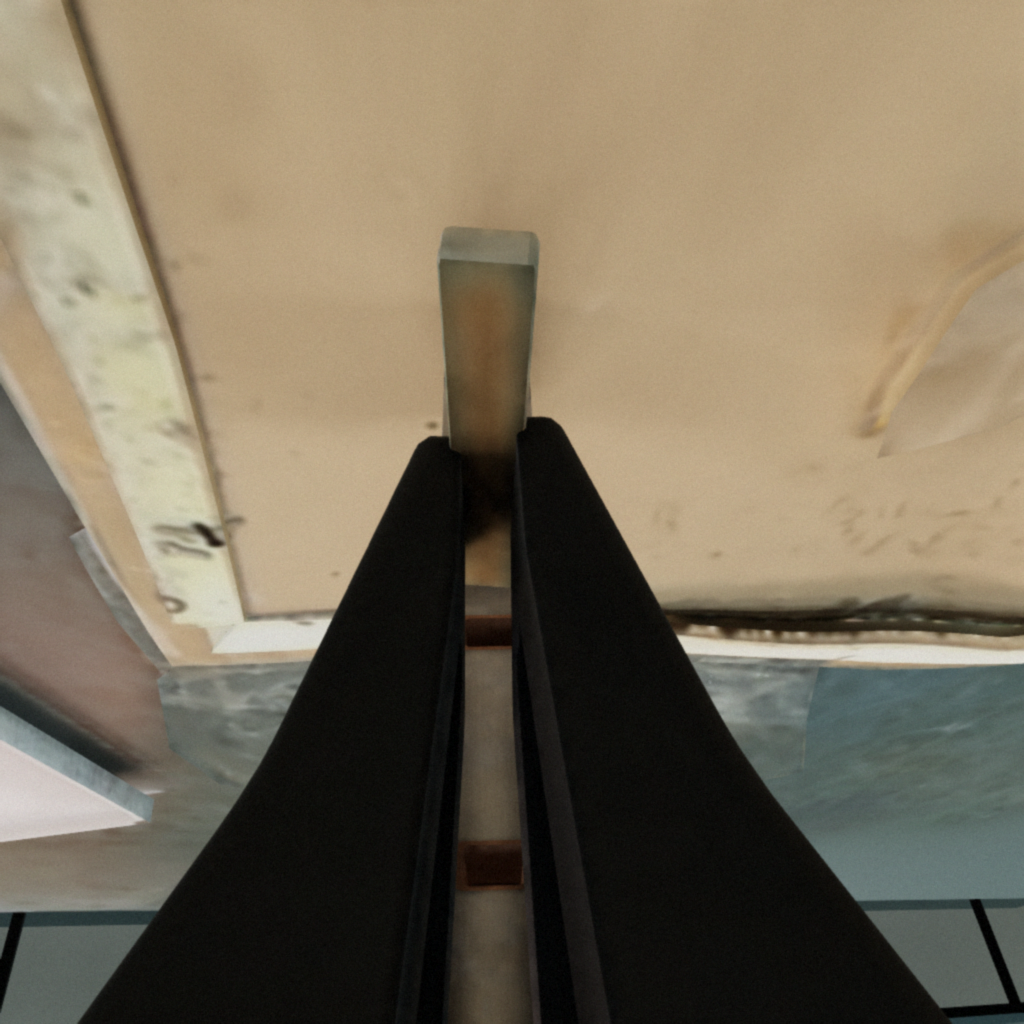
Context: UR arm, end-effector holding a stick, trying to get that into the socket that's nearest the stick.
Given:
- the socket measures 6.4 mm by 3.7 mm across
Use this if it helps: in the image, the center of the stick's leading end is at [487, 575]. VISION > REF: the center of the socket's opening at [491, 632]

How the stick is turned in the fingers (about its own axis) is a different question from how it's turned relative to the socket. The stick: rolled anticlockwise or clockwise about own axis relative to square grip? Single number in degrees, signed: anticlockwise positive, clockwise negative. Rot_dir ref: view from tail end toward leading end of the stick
-5
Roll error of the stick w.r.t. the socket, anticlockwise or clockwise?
clockwise
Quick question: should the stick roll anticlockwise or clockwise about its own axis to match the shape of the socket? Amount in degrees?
anticlockwise, 5°
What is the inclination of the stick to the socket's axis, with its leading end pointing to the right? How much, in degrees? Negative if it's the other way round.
-1
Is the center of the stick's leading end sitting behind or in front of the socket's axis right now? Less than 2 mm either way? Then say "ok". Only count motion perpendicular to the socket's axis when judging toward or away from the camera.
ok
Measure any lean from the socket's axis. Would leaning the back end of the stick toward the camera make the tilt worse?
Yes
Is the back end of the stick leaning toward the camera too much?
Yes
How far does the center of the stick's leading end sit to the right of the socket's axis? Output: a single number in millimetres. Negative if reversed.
-0.3
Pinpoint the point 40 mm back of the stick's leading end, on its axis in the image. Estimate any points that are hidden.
[488, 292]
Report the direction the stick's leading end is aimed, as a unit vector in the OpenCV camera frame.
[-0.03, 0.49, 0.87]
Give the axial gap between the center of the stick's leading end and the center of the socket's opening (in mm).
11.9 mm
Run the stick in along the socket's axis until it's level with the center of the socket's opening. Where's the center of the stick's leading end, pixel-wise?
[488, 630]
